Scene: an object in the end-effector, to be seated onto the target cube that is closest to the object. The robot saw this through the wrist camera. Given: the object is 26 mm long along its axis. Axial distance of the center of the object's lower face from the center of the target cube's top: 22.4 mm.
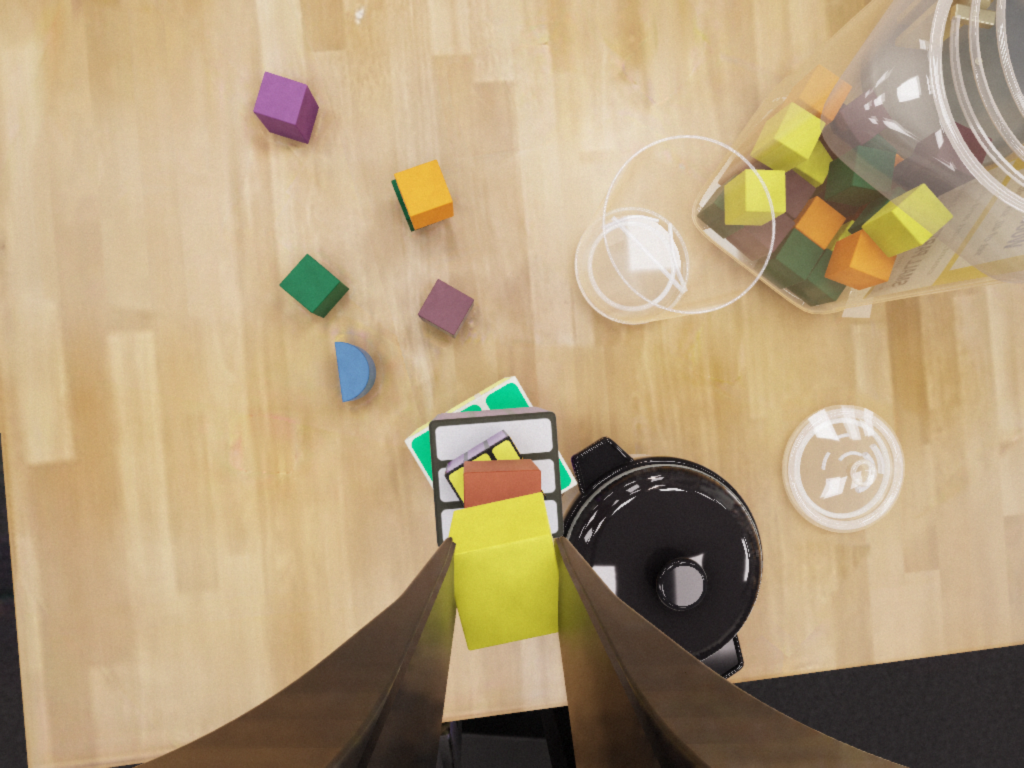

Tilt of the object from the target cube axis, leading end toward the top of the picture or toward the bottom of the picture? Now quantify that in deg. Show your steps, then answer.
Leading end at [507, 541]
20 mm back along its center line: [508, 581]
If it were straight, that would be at [513, 566]
The difference has a component of 15.2 px toward the bottom of the picture
At about 4.06 px/mm, that's 15.2 / 4.06 = 3.7 mm
Its back end leans asin(3.7 / 20) = 11° that way, so its leading end points toward the top of the picture
=> Up, 11°
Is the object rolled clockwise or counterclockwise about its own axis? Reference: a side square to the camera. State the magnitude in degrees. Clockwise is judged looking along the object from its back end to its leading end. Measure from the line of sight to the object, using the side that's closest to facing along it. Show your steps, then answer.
Across its leading end, its midline runs from [463, 551] to [551, 532]
Square to the camera, that would run from [462, 542] to [552, 540]
So it's rolled about 11° counterclockwise
=> Counterclockwise, 11°
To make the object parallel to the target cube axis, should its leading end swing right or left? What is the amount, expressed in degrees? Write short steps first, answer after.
Leading end at [507, 541]
20 mm back along its center line: [508, 581]
If it were straight, that would be at [513, 566]
The difference has a component of 5.2 px left
At about 4.05 px/mm, that's 5.2 / 4.05 = 1.3 mm
Its back end leans asin(1.3 / 20) = 4° that way, so its leading end points right
=> Left, 4°
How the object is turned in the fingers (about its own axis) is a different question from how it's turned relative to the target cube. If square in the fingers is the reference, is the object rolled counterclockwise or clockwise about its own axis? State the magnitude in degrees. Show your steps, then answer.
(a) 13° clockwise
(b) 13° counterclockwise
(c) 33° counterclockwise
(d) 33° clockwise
Across its leading end, its midline runs from [463, 551] to [551, 532]
Square in the fingers, that would run from [462, 541] to [552, 541]
So it's rolled about 13° counterclockwise
=> b
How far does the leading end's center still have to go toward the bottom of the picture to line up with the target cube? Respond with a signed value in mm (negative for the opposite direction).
-3.4
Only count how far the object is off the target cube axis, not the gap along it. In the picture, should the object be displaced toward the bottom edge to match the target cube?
No
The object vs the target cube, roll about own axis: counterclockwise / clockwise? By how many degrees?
Counterclockwise, 11°
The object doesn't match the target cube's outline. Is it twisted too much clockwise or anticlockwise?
anticlockwise
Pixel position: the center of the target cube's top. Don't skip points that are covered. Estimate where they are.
[503, 510]
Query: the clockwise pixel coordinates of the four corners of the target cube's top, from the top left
[462, 472], [541, 469], [543, 547], [464, 551]
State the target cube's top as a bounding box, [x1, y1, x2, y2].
[462, 469, 543, 551]
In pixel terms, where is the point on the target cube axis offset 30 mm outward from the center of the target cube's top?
[511, 537]
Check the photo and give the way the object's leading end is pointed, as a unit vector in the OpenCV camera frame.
[-0.02, -0.19, 0.98]
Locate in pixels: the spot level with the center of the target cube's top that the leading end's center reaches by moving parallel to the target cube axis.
[502, 520]
